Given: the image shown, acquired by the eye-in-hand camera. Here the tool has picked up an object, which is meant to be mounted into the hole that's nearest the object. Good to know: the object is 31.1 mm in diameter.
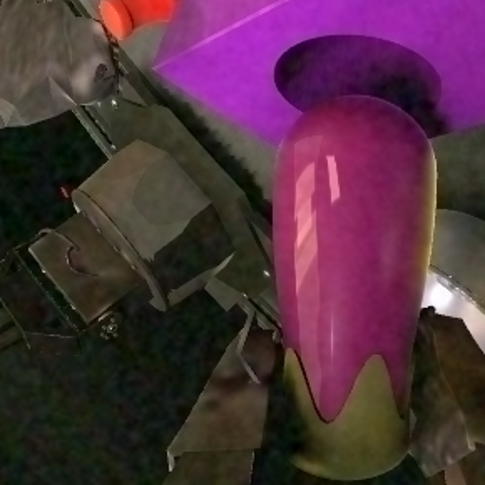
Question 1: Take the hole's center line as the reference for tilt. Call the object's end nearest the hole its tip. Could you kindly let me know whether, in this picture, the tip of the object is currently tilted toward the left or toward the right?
The tip is tilted toward the left.
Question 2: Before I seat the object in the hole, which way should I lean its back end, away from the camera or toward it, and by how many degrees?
Toward the camera, by 12 degrees.
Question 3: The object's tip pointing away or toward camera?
toward
